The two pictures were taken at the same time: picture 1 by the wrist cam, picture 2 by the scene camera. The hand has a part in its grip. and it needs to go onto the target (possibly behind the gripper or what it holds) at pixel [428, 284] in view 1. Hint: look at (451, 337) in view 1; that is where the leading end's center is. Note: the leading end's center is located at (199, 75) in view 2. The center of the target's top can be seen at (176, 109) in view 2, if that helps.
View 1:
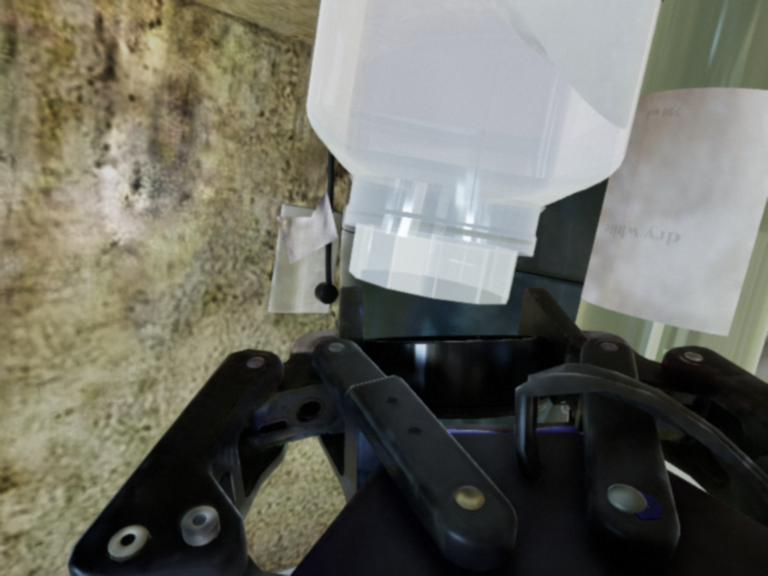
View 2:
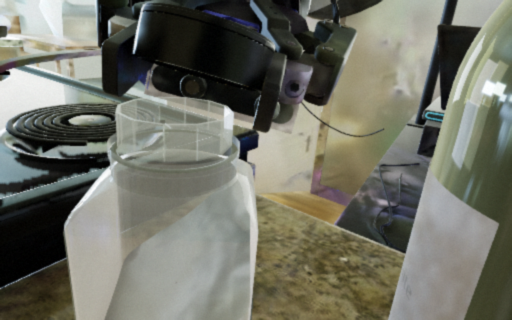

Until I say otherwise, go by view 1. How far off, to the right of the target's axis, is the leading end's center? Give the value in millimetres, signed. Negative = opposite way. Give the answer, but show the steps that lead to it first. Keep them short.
Leading end at (451, 337), target at (428, 284)
Gap along the axis ≈ 14.7 mm
Pushed straight on, it lands at (460, 291)
Its miss has a component of 32.3 px to the right
Scale that way ≈ 3.33 px/mm
Offset = 32.3 / 3.33 = 9.7 mm
Final answer: 9.7
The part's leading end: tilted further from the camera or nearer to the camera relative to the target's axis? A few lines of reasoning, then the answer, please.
Leading end at (451, 337)
10 mm back along its center line: (452, 371)
If it were straight, that would be at (445, 369)
The difference has a component of 1.8 px nearer to the camera
At about 0.94 px/mm, that's 1.8 / 0.94 = 1.9 mm
Its rear end leans asin(1.9 / 10) = 11° that way, so its leading end points further from the camera
Final answer: further
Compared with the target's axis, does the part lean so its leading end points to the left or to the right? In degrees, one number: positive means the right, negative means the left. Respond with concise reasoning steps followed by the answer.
Leading end at (451, 337)
10 mm back along its center line: (452, 371)
If it were straight, that would be at (445, 369)
The difference has a component of 7.0 px to the right
At about 3.31 px/mm, that's 7.0 / 3.31 = 2.1 mm
Its rear end leans asin(2.1 / 10) = 12° that way, so its leading end points to the left
Final answer: -12
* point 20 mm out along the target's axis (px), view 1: (416, 347)
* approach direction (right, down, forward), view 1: [0.17, -0.97, -0.15]
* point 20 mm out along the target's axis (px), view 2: (175, 60)
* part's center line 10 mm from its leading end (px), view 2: (205, 51)
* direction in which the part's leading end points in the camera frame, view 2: [-0.26, 0.96, 0.14]
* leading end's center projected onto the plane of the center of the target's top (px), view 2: (199, 109)
